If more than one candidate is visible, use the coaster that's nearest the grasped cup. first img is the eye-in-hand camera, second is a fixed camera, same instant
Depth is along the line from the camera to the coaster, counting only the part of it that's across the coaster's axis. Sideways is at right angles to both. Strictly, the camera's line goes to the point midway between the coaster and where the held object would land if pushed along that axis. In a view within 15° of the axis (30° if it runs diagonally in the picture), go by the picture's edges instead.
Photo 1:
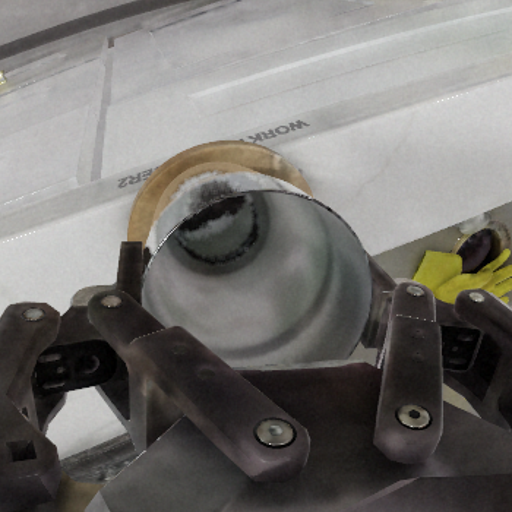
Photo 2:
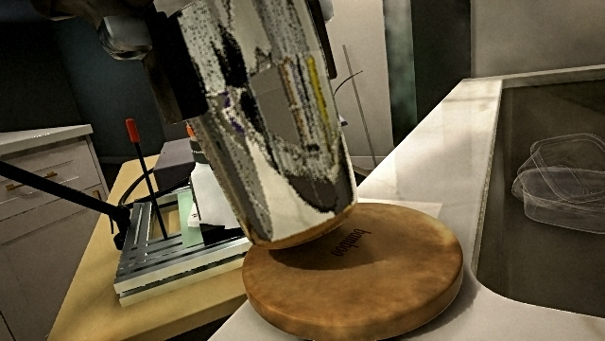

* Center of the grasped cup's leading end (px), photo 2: x=307, y=227
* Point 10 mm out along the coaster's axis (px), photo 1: x=230, y=249
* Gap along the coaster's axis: 8 mm
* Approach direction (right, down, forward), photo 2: [0.16, 0.94, 0.29]
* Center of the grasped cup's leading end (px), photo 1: x=214, y=219
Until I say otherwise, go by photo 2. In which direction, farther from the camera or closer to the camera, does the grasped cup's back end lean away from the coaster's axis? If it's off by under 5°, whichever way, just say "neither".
Farther
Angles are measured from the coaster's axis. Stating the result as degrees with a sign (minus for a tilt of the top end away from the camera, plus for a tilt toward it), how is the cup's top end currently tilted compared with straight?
-9.3°
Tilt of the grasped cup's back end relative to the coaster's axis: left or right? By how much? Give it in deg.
11.9° left
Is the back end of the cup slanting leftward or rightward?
It slants leftward.
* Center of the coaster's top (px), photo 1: x=226, y=239
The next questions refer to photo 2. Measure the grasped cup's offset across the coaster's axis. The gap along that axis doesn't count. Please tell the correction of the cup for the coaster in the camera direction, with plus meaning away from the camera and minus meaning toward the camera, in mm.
-6 mm
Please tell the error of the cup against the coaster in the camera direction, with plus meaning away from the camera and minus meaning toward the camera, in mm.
+6 mm
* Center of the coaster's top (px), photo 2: x=346, y=244
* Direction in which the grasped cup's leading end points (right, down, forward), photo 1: [-0.01, -0.23, 0.97]
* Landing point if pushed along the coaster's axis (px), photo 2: x=309, y=242
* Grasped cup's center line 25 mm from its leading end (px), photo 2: x=288, y=178
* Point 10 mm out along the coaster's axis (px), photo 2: x=343, y=225
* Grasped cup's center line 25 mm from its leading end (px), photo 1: x=222, y=233
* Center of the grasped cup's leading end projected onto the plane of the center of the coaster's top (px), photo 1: x=211, y=211
